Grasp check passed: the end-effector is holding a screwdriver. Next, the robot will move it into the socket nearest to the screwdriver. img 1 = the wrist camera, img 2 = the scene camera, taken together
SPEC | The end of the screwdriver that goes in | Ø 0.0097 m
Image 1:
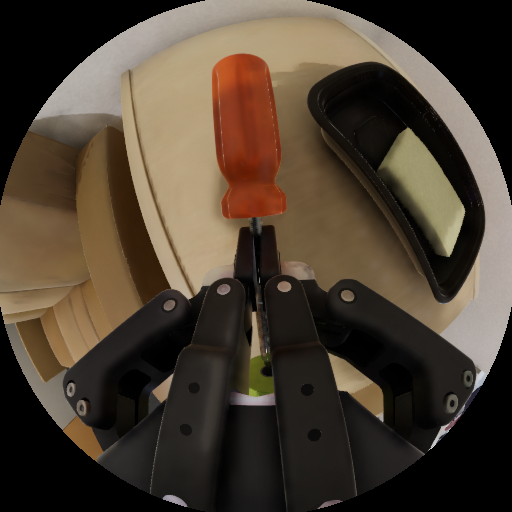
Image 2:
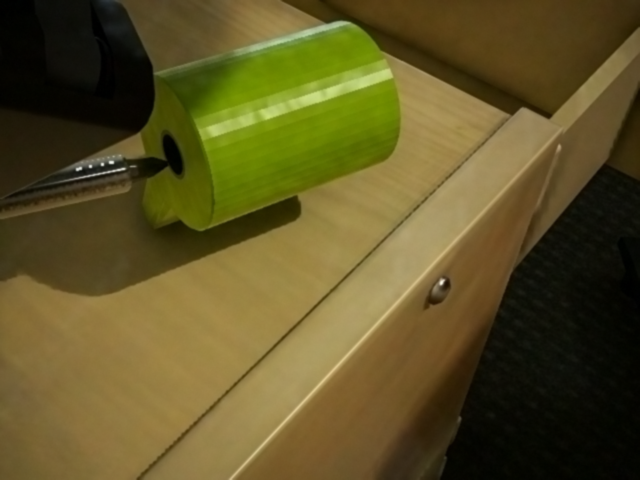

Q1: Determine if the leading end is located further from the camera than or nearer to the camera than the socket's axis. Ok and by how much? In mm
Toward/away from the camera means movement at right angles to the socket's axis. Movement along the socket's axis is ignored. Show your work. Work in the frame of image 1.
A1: Image 1: leading end at [269, 367], socket at [269, 370]
Image 2: leading end at [167, 163], socket at [172, 154]
Let g be the gap along the axis, d the offset away from image 1's camera, and s the offset to the right in image 1
s ≈ -0.3 mm
In image 1 it looks 2.7 mm out along the axis: 0.72 g + 0.7 d = 2.7
In image 2 it looks 1.8 mm across the axis (down is positive): 0.74 d - 0.67 s = 1.8
Solving: g = 1.6 mm, d = 2.2 mm
=> 2.2 mm further
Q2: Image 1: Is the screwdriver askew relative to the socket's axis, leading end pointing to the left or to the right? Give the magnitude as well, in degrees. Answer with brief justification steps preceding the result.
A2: Leading end at [269, 367]
50 mm back along its center line: [264, 312]
If it were straight, that would be at [264, 306]
The difference has a component of 1.2 px to the left
At about 1.73 px/mm, that's 1.2 / 1.73 = 0.7 mm
Its back end leans asin(0.7 / 50) = 1° that way, so its leading end points to the right
=> 1 degree right
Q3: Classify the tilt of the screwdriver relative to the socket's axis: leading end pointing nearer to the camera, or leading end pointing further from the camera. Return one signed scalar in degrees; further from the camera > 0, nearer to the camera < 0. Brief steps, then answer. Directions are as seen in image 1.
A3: If it were straight, the screwdriver would be seen about 47° from end-on
It's seen about 37° from end-on
Its back end leans 47 - 37 = 10° nearer to the camera, so its leading end points further from the camera
=> 10
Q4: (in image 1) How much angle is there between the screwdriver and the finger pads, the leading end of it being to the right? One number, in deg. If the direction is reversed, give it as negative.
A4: 1
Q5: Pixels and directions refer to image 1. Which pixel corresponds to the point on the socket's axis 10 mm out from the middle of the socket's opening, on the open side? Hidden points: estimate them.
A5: [269, 360]
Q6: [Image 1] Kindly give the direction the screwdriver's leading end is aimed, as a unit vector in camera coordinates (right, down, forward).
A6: [0.10, 0.95, 0.29]
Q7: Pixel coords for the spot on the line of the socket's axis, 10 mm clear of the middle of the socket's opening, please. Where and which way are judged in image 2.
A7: [137, 166]
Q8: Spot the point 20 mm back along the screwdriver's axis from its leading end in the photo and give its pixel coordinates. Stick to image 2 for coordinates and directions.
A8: [95, 178]
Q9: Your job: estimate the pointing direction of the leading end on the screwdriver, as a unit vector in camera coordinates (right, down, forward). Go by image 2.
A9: [0.80, -0.23, 0.56]
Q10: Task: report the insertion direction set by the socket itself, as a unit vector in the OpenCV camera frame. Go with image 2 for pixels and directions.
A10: [0.83, -0.34, 0.45]
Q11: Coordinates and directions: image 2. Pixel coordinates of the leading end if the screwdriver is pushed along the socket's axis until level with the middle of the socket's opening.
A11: [173, 161]
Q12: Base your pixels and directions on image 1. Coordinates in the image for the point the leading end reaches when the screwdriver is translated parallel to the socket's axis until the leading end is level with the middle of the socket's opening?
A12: [269, 368]
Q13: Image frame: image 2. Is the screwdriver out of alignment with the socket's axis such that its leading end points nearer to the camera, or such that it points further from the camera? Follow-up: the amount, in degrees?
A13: 7 degrees further
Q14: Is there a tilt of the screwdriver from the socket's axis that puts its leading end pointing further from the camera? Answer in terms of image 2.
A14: Yes
